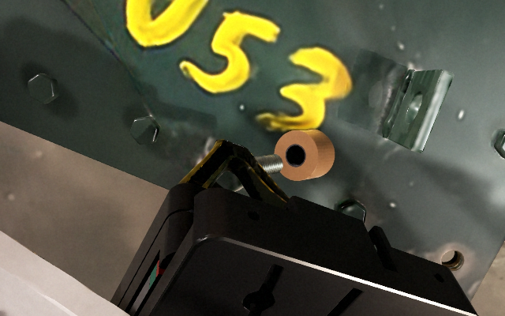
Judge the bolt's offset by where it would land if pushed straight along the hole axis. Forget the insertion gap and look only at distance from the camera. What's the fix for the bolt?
Move it away from the camera.
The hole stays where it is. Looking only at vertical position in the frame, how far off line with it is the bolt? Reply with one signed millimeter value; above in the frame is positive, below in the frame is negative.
-3.1 mm
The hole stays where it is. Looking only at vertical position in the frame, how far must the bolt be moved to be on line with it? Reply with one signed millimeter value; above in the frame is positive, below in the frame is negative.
+3.1 mm
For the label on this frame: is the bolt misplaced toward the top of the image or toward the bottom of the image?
Bottom
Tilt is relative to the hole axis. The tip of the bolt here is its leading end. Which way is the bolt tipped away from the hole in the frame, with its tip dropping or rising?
rising
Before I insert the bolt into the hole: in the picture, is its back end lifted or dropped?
Dropped
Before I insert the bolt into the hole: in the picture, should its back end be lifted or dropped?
Lifted
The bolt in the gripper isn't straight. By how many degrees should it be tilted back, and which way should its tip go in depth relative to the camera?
5.1°, tip away from the camera
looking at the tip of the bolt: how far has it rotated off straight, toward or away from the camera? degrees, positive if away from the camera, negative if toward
-5.1°
